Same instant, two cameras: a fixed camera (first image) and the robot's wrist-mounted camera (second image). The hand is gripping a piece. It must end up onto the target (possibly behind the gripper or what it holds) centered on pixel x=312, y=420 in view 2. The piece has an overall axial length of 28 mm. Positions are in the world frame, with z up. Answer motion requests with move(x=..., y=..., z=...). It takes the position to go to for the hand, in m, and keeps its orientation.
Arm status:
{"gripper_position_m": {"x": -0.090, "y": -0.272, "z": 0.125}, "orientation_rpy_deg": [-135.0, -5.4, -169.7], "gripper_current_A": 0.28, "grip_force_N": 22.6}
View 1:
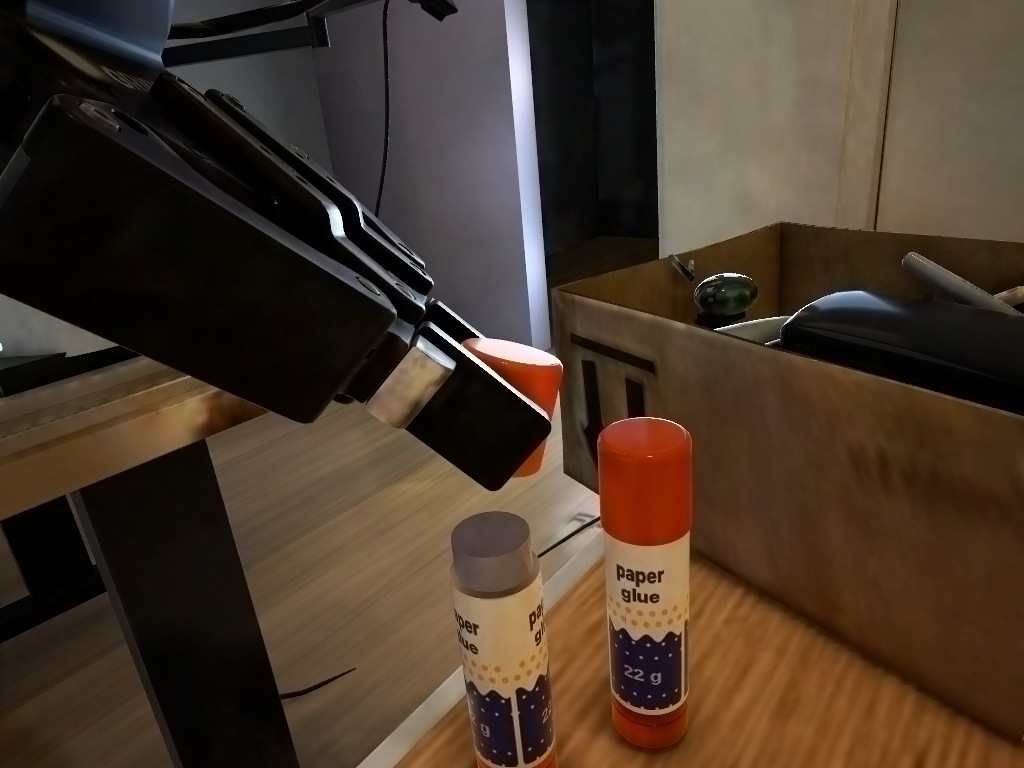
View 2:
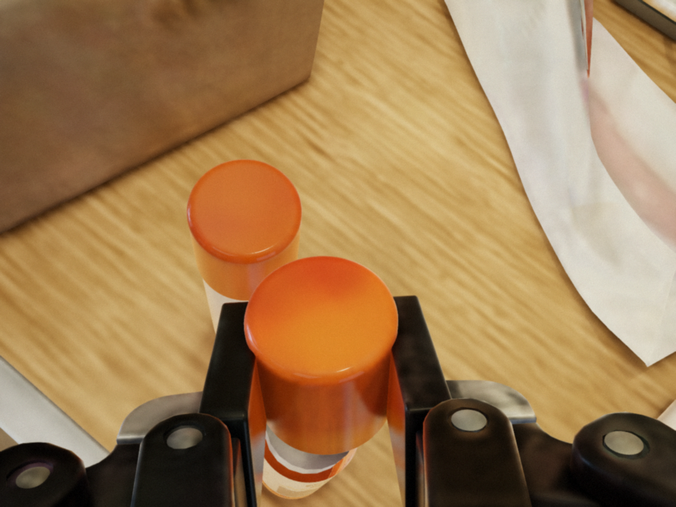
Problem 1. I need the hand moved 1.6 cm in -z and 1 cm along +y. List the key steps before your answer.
Now at {"x": -0.090, "y": -0.272, "z": 0.125}
Move by {"x": 0.000, "y": 0.010, "z": -0.016}
x: -0.090 + 0.000 = -0.090
y: -0.272 + 0.010 = -0.262
z: 0.125 - 0.016 = 0.109
So: move(x=-0.090, y=-0.262, z=0.109)
